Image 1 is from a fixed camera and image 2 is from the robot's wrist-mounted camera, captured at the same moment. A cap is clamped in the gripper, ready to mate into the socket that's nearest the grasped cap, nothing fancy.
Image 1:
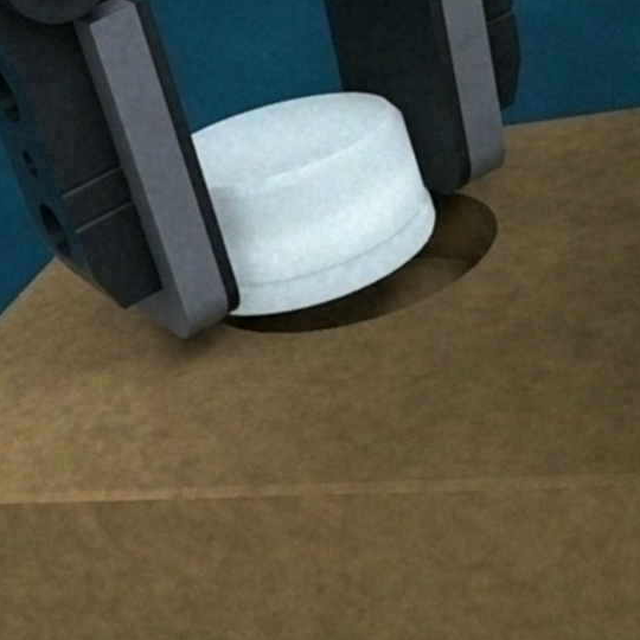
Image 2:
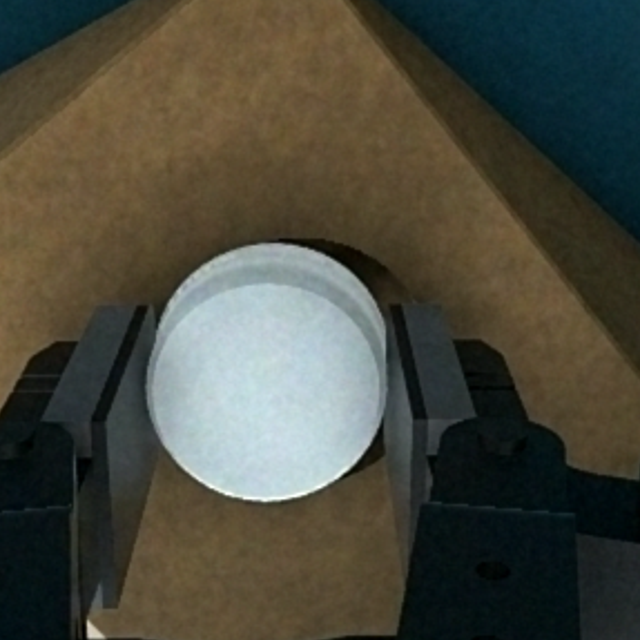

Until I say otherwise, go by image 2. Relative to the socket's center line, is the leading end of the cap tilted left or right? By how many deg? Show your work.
Leading end at [272, 353]
10 mm back along its center line: [270, 377]
If it were straight, that would be at [272, 377]
The difference has a component of 1.5 px left
At about 7.89 px/mm, that's 1.5 / 7.89 = 0.2 mm
Its tail end leans asin(0.2 / 10) = 1° that way, so its leading end points right
Answer: 1° right
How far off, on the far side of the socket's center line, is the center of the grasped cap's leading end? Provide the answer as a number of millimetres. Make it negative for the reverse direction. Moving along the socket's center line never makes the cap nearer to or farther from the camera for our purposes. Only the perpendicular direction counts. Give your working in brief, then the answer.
Image 2: leading end at [272, 353], socket at [300, 364]
Image 1: leading end at [309, 254], socket at [347, 256]
Let g be the gap along the axis, d the offset away from image 2's camera, and s the offset to the right in image 2
s ≈ -3.8 mm
In image 2 it looks -1.7 mm out along the axis: 0.32 g + 0.95 d + 0.03 s = -1.7
In image 1 it looks 1.5 mm out along the axis: 0.92 g - 0.36 d + 0.19 s = 1.5
Solving: g = 1.6 mm, d = -2.2 mm
Answer: -2.2
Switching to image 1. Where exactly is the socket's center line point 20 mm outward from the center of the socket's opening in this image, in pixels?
[304, 99]
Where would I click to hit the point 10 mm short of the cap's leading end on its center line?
[285, 178]
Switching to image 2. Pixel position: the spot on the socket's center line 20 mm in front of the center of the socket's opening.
[303, 417]
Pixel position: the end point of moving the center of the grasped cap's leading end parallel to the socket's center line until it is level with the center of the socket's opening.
[273, 350]
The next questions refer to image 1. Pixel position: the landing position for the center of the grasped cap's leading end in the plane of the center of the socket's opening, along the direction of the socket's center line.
[312, 266]
